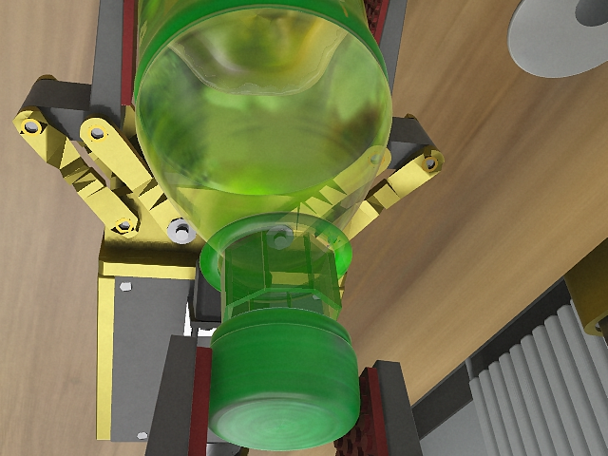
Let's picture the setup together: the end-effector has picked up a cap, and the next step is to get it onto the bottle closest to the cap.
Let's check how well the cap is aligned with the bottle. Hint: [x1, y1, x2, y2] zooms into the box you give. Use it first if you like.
[170, 230, 390, 450]
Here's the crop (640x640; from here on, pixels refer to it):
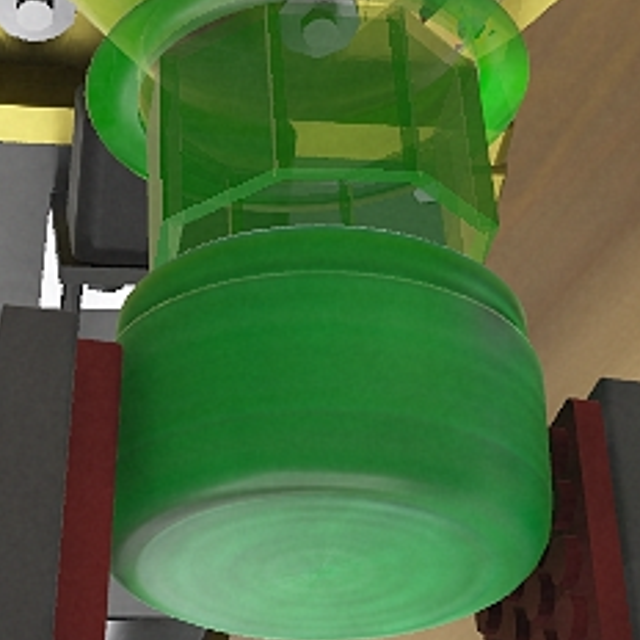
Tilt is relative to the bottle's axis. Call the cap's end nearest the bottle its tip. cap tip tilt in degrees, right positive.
4
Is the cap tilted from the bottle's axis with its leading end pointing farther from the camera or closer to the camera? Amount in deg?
1° farther
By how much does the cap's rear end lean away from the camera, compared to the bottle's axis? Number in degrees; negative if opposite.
-1
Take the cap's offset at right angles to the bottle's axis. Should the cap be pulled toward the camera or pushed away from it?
pulled
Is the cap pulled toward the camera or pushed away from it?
pushed
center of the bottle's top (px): (322, 259)
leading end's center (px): (322, 330)
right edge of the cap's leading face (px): (526, 326)
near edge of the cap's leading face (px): (314, 221)
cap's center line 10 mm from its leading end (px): (321, 466)
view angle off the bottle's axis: 60°
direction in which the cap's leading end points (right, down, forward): [-0.01, -0.78, 0.63]
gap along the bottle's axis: 3.5 mm
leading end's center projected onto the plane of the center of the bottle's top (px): (319, 285)
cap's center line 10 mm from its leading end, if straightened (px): (333, 467)
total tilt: 5°
